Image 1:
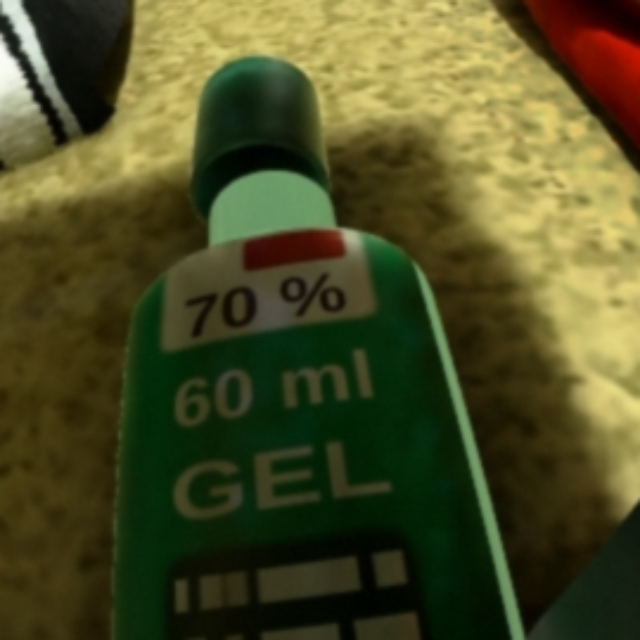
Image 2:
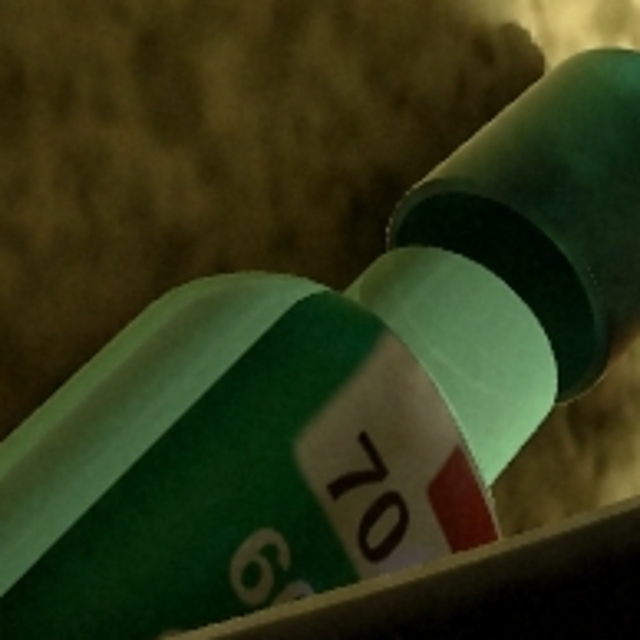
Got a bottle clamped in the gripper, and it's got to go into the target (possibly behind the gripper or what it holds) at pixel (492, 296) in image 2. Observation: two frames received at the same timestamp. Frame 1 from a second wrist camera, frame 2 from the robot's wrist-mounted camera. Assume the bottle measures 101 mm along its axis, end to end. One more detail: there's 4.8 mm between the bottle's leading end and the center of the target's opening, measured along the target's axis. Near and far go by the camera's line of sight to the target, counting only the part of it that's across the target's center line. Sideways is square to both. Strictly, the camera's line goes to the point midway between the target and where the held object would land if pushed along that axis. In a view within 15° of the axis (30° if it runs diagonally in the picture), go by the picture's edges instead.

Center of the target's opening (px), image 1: (259, 194)
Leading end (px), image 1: (271, 220)
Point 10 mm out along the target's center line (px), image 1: (260, 240)
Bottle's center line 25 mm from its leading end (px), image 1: (283, 352)
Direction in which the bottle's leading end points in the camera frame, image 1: [-0.12, -0.73, 0.67]
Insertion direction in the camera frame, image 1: [-0.09, -0.77, 0.63]
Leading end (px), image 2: (455, 343)
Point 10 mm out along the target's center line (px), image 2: (424, 361)
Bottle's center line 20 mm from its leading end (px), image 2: (323, 491)
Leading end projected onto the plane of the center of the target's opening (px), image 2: (487, 312)
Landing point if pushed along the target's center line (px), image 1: (270, 198)
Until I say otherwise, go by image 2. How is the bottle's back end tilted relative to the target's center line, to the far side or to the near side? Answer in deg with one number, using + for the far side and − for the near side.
-1
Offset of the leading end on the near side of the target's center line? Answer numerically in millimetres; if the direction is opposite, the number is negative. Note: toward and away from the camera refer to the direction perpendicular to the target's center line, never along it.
-1.9
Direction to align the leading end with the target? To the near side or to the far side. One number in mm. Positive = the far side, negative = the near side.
-1.9
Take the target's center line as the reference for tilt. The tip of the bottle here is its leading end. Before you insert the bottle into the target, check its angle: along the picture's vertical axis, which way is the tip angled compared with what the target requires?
Up
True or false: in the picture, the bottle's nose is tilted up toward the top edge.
True
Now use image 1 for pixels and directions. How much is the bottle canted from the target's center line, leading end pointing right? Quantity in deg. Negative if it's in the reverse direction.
-2
